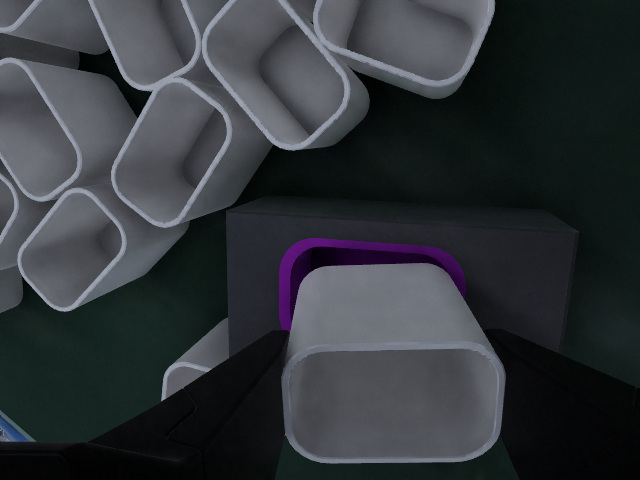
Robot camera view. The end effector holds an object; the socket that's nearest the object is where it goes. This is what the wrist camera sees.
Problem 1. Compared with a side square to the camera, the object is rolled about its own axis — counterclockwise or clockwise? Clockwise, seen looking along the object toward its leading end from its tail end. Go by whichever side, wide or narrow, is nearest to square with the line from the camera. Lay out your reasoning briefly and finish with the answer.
Across its leading end, its midline runs from (299, 311) to (453, 307)
Square to the camera, that would run from (300, 321) to (453, 297)
So it's rolled about 8° clockwise
=> clockwise
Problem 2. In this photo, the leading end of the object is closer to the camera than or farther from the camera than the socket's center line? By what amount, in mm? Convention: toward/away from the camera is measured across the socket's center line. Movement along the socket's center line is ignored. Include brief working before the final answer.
Leading end at (375, 309), socket at (367, 302)
Gap along the axis ≈ 5.2 mm
Pushed straight in, it lands at (377, 303)
Its miss has a component of 3.1 px closer to the camera
Scale that way ≈ 3.27 px/mm
Offset = 3.1 / 3.27 = 0.9 mm
=> 0.9 mm closer
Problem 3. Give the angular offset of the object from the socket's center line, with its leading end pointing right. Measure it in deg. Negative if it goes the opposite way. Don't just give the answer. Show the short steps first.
Leading end at (375, 309)
30 mm back along its center line: (386, 371)
If it were straight, that would be at (360, 357)
The difference has a component of 29.3 px right
At about 4.71 px/mm, that's 29.3 / 4.71 = 6.2 mm
Its tail end leans asin(6.2 / 30) = 12° that way, so its leading end points left
=> -12
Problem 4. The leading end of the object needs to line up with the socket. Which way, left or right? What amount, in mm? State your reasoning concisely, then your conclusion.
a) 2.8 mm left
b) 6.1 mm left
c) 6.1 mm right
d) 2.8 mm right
Leading end at (375, 309), socket at (367, 302)
Gap along the axis ≈ 5.2 mm
Pushed straight in, it lands at (377, 303)
Its miss has a component of 9.9 px right
Scale that way ≈ 3.52 px/mm
Offset = 9.9 / 3.52 = 2.8 mm
=> a
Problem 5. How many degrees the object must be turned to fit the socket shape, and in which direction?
3° clockwise
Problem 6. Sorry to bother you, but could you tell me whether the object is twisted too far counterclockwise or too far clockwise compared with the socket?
Counterclockwise
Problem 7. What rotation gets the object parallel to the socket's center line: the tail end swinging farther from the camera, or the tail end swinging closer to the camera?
closer
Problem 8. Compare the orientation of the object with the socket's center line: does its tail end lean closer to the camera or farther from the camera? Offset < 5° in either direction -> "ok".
ok
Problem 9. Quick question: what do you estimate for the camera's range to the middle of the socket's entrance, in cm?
13.9 cm
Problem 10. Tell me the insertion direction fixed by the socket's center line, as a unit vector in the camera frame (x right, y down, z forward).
[0.22, -0.21, 0.95]
